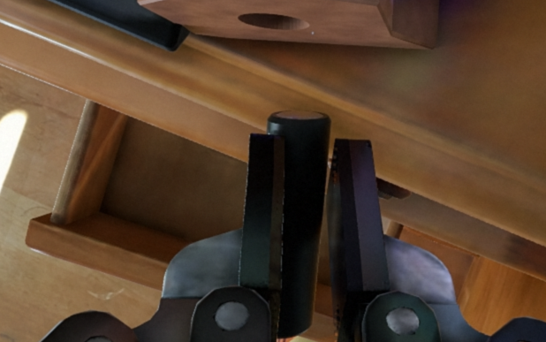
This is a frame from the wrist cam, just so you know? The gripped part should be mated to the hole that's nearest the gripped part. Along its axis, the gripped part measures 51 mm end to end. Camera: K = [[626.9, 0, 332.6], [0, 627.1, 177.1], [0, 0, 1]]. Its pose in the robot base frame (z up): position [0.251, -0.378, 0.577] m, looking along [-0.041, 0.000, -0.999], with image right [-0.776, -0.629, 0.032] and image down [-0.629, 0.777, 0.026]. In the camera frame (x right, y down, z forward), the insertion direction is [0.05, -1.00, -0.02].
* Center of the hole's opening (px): (274, 22)
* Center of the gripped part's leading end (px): (299, 113)
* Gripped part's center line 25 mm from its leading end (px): (294, 226)
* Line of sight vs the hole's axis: 78 degrees
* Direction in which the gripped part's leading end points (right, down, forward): [0.06, -0.96, -0.26]
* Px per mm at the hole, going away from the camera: 1.0
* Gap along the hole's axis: 19.2 mm
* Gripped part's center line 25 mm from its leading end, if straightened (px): (293, 232)
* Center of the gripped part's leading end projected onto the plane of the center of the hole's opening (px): (304, 21)
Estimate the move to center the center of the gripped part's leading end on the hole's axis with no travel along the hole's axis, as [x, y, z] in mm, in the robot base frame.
[5.3, 3.8, -1.8]
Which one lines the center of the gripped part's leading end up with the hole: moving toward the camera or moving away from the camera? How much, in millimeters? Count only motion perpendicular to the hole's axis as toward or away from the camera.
Away, 2.1 mm
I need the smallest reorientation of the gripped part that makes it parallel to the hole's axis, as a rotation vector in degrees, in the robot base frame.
[11, 8, 0]
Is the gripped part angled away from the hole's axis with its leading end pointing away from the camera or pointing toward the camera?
Toward
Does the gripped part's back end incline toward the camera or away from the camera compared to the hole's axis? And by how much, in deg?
Away, 14 degrees
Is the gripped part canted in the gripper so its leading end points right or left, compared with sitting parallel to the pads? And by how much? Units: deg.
0 degrees
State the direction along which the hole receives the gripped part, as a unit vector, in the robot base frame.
[0.59, -0.81, 0.00]
